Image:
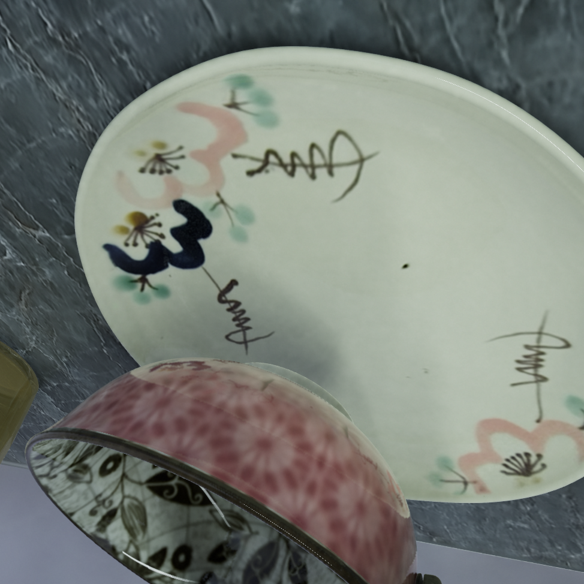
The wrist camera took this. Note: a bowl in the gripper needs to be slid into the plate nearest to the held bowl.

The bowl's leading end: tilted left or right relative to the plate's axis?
Right

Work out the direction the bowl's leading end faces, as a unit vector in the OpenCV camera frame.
[0.43, -0.69, 0.58]

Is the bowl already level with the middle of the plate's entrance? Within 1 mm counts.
No

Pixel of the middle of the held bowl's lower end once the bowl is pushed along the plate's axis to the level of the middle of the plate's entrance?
(316, 346)

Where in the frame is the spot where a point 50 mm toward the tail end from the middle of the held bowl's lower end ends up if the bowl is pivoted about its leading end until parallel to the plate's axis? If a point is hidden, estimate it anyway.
(229, 553)

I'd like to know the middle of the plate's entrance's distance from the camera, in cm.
22.0 cm

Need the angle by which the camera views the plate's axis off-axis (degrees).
51°

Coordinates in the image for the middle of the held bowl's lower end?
(290, 409)

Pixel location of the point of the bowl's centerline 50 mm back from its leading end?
(214, 549)

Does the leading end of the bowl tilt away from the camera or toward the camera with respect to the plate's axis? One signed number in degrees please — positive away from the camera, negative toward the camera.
-4

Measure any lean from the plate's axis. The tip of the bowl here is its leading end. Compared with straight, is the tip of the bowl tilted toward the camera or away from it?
The tip is tilted 4° toward the camera.

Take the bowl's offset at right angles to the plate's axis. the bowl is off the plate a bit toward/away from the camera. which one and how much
away, 7.9 mm

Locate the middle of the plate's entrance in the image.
(331, 337)
